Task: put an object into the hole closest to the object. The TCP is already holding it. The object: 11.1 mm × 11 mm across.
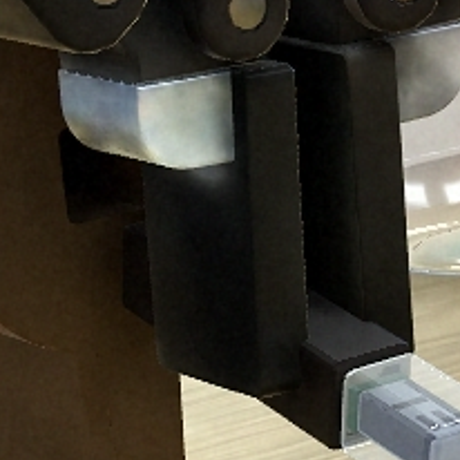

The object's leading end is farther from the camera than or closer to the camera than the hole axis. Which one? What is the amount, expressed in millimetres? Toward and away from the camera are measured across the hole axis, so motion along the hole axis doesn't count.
6.8 mm farther
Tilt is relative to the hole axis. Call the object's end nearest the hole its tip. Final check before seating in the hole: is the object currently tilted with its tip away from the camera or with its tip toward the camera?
It is tilted with its tip 9° toward the camera.
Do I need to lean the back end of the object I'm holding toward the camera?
Yes.
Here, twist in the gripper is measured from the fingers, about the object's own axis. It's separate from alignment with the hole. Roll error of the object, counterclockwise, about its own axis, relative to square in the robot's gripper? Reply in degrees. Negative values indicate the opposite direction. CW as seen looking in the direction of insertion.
2
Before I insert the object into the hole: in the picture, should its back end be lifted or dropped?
Lifted
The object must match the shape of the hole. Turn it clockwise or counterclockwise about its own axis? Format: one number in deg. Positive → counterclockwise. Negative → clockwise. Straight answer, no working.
0
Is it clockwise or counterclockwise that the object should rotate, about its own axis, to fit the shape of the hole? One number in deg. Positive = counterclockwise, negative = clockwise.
0
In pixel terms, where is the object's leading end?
(156, 255)
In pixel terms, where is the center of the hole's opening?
(105, 168)
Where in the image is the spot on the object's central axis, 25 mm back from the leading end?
(275, 333)
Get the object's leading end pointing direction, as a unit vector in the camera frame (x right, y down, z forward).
[-0.52, -0.37, 0.77]
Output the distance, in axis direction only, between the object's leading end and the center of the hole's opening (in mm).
5.2
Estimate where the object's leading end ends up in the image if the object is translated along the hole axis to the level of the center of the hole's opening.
(135, 250)
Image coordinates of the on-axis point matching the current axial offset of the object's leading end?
(125, 172)
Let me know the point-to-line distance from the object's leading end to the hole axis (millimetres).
11.1
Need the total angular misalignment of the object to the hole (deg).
15
